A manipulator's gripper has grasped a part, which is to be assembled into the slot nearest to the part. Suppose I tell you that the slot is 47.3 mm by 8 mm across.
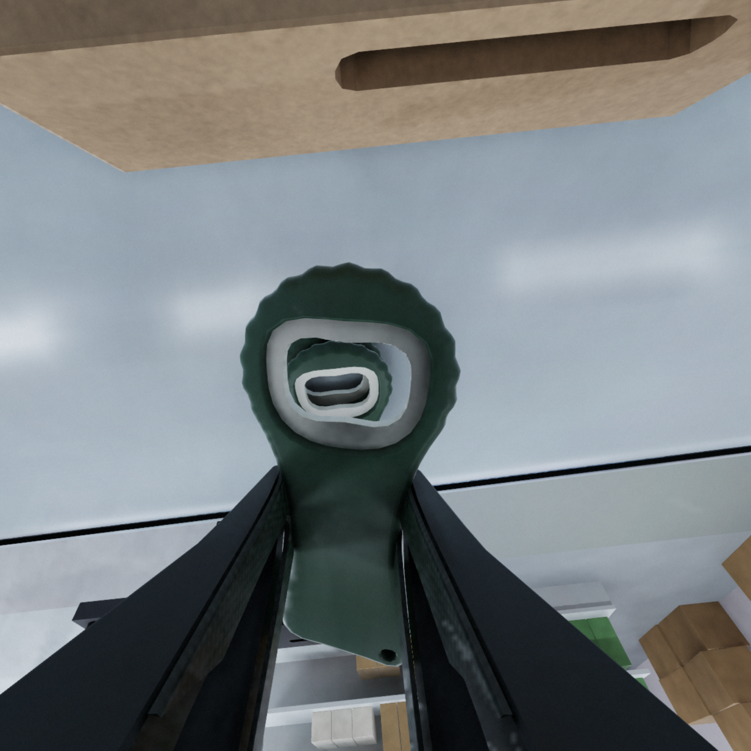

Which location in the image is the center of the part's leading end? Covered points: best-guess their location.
(346, 262)
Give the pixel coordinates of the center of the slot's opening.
(528, 56)
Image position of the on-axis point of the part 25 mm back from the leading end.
(347, 384)
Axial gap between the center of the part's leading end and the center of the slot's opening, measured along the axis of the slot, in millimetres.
20.0 mm
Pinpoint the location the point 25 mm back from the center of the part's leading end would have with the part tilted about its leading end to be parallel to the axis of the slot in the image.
(360, 391)
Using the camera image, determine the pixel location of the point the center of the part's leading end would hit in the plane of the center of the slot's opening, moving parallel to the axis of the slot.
(333, 146)
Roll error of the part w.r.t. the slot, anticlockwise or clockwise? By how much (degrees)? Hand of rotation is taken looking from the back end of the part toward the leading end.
11 degrees anticlockwise
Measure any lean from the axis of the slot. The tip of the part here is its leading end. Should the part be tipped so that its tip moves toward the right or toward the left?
Its tip should move toward the left.
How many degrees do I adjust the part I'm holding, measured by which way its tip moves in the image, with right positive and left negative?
-8°
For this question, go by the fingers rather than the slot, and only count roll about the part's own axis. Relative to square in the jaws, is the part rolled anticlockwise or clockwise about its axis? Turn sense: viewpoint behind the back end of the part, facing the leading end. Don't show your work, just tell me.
anticlockwise
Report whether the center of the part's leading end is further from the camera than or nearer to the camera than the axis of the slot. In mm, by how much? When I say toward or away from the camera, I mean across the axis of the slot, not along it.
15.8 mm further
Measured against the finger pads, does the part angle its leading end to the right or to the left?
left
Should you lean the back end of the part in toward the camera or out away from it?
toward
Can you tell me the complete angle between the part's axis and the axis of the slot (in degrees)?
12
